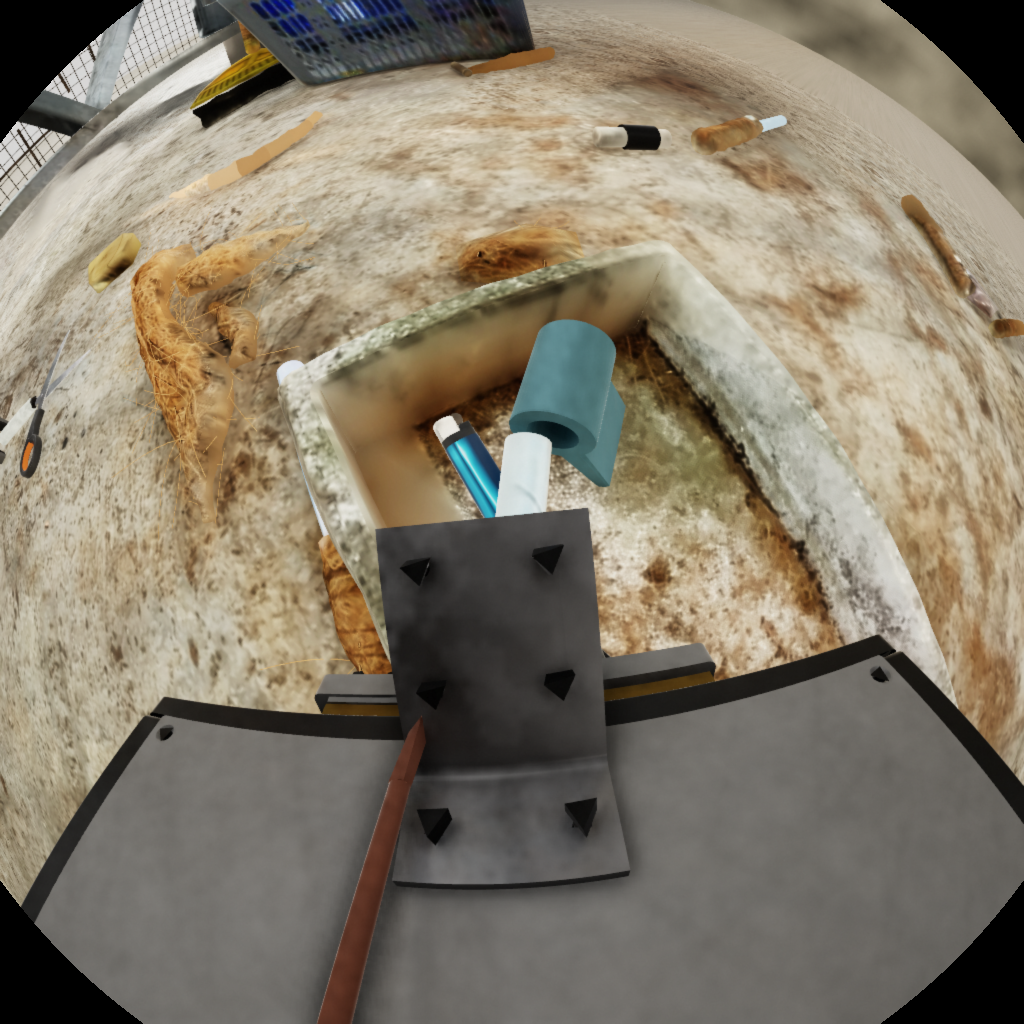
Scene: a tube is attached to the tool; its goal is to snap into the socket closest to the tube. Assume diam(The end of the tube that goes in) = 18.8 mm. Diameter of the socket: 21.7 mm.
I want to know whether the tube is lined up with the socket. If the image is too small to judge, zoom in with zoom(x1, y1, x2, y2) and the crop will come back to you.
zoom(440, 370, 620, 550)
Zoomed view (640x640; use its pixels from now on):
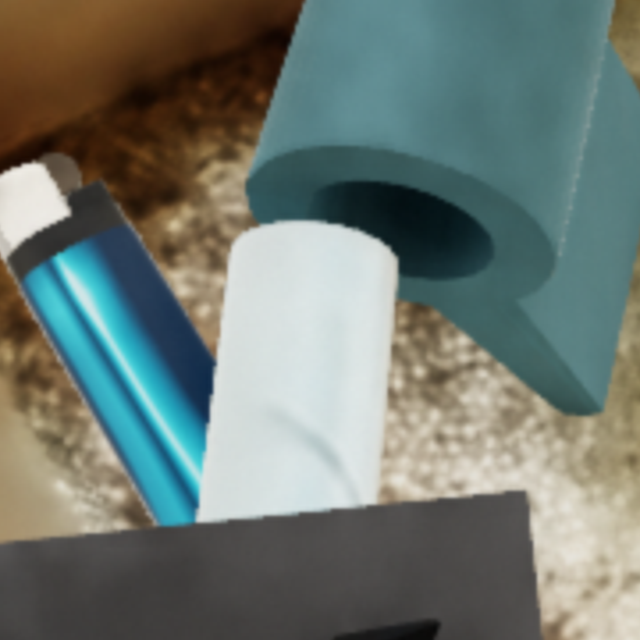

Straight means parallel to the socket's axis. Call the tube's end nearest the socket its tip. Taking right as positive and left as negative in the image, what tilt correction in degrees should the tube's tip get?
9.6°

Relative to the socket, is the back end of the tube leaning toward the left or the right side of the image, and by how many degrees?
Toward the right side, 9.6 degrees

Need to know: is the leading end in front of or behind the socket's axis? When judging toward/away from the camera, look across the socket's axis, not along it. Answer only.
Behind

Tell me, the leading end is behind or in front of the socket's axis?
Behind
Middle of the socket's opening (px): x=399, y=232
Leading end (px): x=314, y=257
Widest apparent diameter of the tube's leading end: 168 px
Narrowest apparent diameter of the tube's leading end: 70 px
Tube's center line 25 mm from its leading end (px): x=292, y=467
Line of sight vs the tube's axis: 65.3°
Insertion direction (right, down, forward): [0.27, -0.92, 0.27]
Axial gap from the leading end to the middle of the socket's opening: 4.0 mm
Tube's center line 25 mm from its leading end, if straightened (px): x=254, y=459
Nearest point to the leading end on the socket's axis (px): x=390, y=263
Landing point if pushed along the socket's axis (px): x=323, y=226
